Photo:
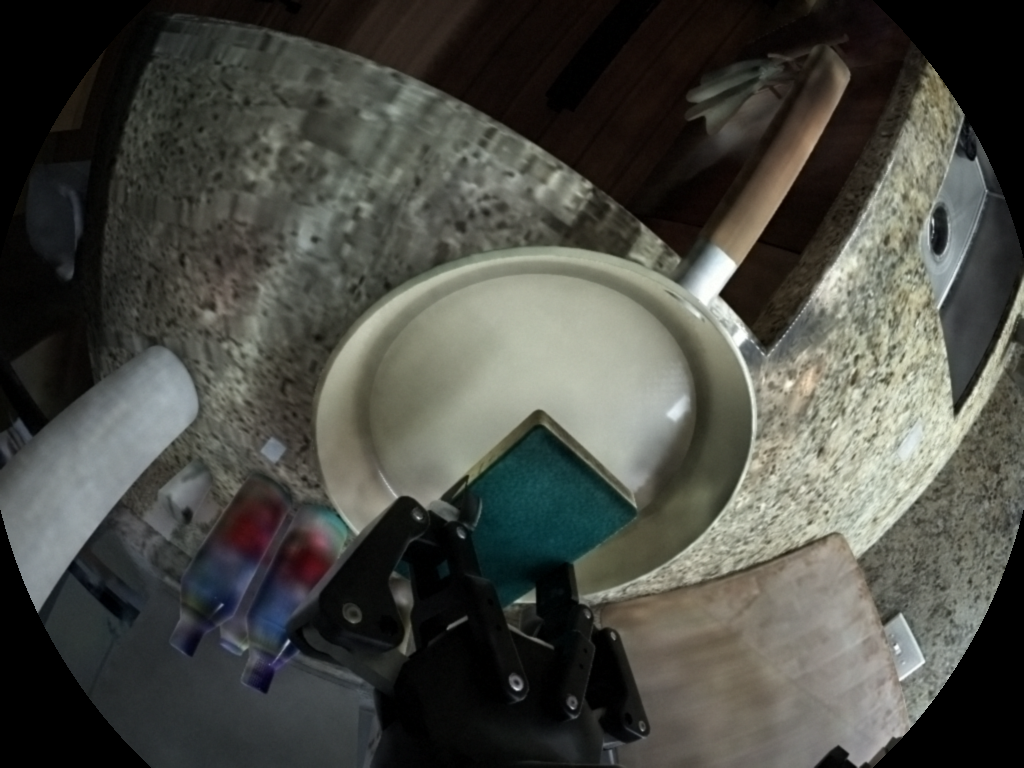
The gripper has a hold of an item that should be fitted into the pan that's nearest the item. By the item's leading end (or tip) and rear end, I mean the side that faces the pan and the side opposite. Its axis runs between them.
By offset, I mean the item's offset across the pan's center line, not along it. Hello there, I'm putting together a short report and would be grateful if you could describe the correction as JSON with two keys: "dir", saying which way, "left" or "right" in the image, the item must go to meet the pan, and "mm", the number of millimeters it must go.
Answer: {"dir": "right", "mm": 15}

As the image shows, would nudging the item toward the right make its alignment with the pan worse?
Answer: No

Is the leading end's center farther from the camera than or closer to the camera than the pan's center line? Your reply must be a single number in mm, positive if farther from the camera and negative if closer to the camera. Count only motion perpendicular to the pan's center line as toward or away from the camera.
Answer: -14

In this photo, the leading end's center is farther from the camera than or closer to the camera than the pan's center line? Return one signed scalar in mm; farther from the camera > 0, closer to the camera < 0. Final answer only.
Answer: -14

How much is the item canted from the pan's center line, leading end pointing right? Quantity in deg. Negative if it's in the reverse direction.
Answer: -1

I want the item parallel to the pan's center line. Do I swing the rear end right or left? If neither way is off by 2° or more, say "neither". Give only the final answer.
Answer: neither

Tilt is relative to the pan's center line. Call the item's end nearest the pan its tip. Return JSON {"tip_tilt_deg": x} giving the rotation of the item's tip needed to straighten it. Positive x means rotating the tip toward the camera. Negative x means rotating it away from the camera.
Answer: {"tip_tilt_deg": 10}

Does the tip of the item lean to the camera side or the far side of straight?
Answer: It leans to the far side, by 10°.

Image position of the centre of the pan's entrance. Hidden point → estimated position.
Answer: [537, 497]

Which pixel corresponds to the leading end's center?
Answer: [510, 521]

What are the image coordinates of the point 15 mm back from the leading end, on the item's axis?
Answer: [510, 540]

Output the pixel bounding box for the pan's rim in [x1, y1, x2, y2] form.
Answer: [315, 255, 751, 601]

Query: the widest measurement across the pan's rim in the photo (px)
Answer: 437 px

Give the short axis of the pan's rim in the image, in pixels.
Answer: 343 px

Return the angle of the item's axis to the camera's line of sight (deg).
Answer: 41°

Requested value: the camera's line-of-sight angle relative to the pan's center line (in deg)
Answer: 47°

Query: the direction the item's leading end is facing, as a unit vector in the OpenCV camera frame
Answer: [0.01, -0.33, 0.95]

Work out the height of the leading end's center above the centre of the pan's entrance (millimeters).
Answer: 31 mm

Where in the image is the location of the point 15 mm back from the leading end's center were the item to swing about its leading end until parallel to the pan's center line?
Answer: [509, 544]

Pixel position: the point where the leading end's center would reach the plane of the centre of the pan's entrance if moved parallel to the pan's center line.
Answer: [511, 480]

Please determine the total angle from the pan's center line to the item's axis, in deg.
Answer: 10°
